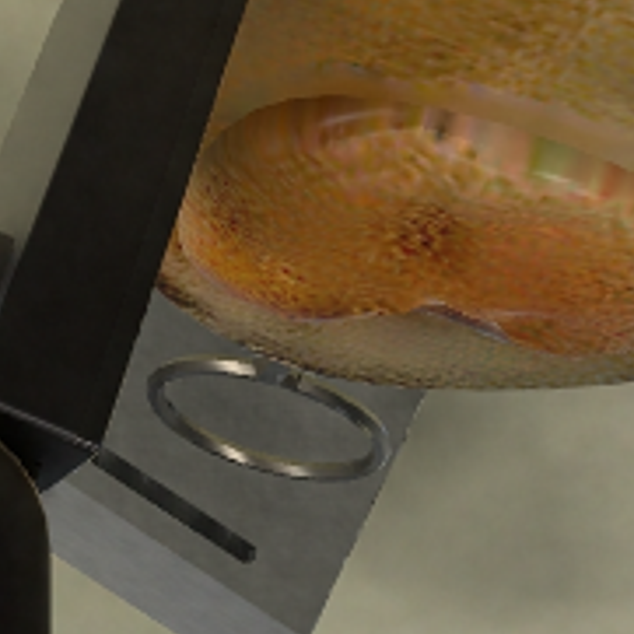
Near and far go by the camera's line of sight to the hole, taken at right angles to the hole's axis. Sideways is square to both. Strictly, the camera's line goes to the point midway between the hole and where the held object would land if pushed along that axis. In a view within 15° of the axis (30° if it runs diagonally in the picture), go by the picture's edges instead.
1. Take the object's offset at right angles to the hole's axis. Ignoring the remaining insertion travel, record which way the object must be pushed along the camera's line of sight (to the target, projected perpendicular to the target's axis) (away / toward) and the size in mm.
Toward, 3.5 mm
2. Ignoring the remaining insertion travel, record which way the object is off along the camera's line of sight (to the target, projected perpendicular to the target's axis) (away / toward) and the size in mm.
Away, 3.5 mm
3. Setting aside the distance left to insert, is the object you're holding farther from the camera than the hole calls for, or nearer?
Farther
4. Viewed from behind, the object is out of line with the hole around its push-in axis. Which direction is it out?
Counterclockwise
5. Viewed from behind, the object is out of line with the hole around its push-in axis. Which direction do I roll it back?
Clockwise
